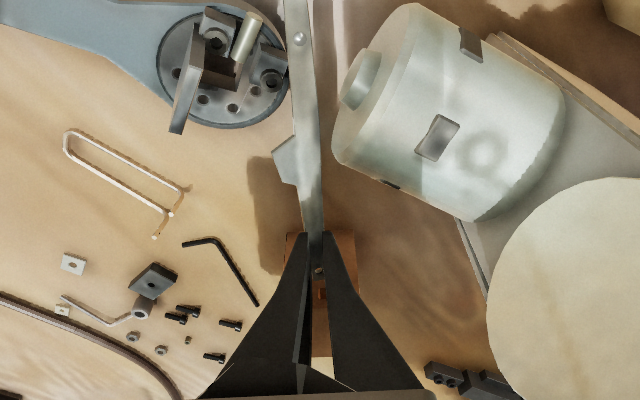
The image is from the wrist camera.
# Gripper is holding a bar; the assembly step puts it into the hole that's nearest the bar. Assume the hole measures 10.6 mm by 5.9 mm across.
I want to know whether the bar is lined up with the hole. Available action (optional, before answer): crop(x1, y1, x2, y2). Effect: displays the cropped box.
crop(280, 230, 380, 330)
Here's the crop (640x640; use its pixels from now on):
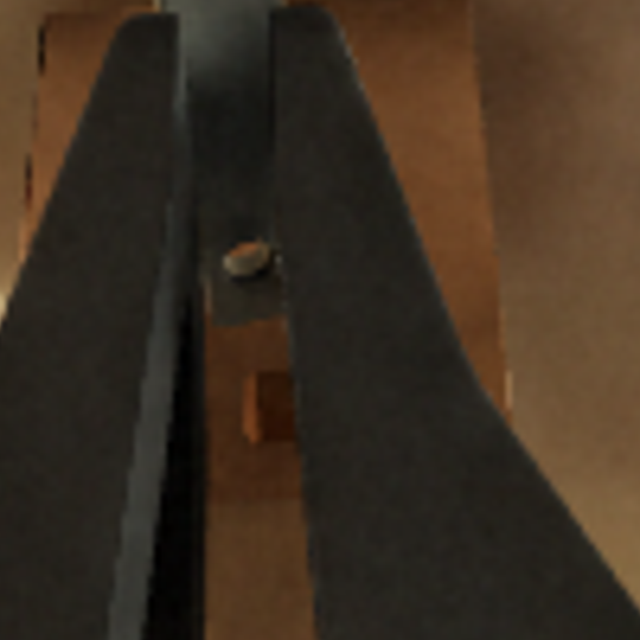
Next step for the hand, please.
Twist the bar 15° clockwise, as seen from its back end. Move the bar 4.1 mm right and 1.6 mm closer to the camera. Then push it straight in.
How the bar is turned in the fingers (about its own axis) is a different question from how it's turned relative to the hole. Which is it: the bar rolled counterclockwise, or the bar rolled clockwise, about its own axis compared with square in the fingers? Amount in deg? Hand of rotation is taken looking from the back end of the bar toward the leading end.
Counterclockwise, 14°
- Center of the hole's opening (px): (330, 404)
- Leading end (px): (255, 311)
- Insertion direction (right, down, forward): [0.05, 0.82, 0.56]
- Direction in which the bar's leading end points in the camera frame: [0.07, 0.82, 0.57]
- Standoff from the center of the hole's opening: 6.8 mm
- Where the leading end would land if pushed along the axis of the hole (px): (261, 390)
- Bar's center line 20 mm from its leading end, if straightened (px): (236, 54)
